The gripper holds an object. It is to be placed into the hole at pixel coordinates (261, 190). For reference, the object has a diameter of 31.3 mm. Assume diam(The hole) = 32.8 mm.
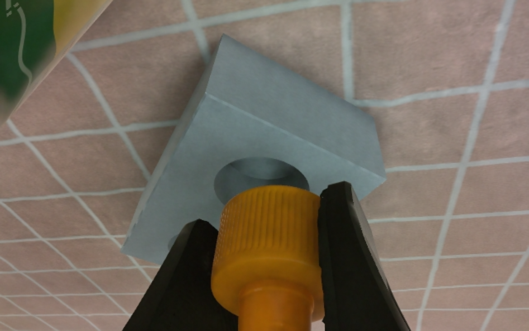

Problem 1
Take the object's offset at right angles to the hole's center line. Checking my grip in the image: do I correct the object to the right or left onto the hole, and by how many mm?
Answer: Left, 6.1 mm
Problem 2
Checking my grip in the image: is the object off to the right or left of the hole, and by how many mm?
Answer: Right, 6.1 mm
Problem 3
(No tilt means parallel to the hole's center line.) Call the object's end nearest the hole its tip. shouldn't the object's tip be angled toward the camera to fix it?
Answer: yes
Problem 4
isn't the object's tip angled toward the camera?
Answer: no
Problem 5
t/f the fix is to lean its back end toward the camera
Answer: false
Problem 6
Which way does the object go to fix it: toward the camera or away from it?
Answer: Away from the camera, 16.4 mm.
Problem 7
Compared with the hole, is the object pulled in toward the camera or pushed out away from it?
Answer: Pulled in
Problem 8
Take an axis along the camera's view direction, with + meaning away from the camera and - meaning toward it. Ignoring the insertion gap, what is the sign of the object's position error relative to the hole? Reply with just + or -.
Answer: -
